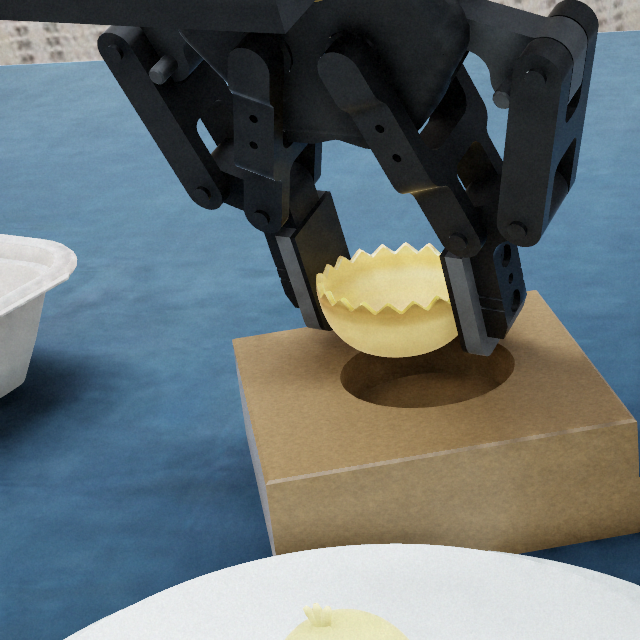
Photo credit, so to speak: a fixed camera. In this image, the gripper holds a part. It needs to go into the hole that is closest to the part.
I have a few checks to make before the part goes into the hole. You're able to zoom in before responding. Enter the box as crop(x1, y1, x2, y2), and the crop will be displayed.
crop(250, 180, 630, 560)
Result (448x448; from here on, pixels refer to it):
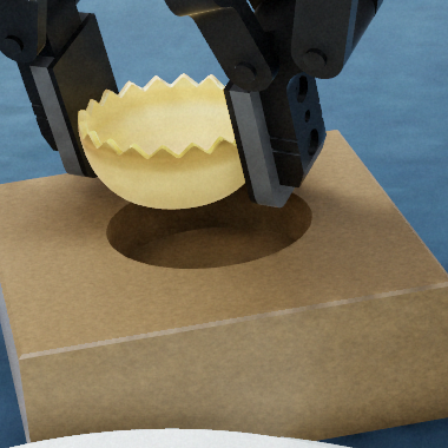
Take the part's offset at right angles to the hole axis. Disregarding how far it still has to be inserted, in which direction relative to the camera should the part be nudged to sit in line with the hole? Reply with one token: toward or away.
toward
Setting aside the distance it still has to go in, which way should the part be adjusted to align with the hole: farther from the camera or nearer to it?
Nearer
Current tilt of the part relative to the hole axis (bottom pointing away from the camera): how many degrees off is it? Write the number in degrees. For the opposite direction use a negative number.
1
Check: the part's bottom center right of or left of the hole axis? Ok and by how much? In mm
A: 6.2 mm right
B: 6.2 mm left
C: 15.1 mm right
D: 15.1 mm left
B
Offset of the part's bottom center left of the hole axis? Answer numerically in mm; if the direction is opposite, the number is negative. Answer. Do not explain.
6.2
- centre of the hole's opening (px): (208, 222)
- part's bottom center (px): (179, 188)
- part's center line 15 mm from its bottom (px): (175, 133)
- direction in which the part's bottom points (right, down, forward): [0.09, 0.91, 0.40]
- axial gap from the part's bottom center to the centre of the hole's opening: 2.9 mm
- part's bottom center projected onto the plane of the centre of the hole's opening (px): (180, 199)
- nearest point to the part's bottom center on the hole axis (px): (207, 211)
